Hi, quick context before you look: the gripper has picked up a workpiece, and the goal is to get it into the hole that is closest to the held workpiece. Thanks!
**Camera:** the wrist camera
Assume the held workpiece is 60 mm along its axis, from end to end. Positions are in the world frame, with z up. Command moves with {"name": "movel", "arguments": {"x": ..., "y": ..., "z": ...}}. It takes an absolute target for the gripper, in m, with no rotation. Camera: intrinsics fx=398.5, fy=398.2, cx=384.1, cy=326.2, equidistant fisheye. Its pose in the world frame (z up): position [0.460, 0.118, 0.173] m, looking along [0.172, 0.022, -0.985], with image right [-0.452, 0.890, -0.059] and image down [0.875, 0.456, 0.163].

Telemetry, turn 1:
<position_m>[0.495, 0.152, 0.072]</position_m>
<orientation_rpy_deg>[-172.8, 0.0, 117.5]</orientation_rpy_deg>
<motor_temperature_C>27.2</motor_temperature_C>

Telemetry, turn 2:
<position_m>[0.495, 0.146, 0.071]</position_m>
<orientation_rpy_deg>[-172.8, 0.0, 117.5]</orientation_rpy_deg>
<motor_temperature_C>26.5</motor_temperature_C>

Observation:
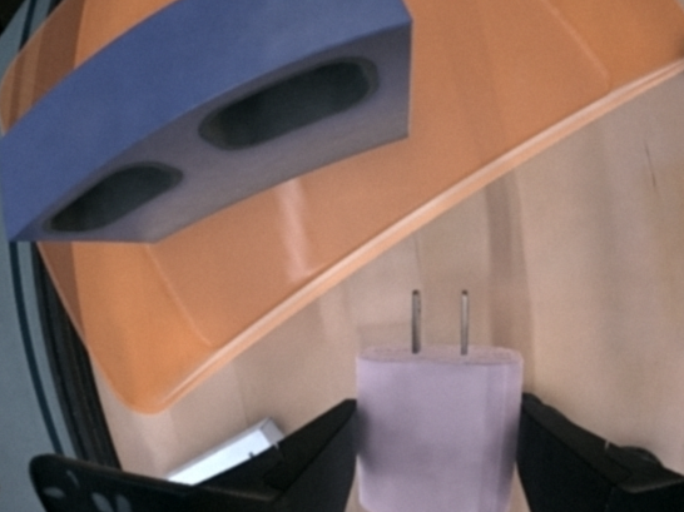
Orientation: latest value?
[-172.8, 0.0, 117.5]
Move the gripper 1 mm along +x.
{"name": "movel", "arguments": {"x": 0.496, "y": 0.146, "z": 0.071}}
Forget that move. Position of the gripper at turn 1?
[0.495, 0.152, 0.072]
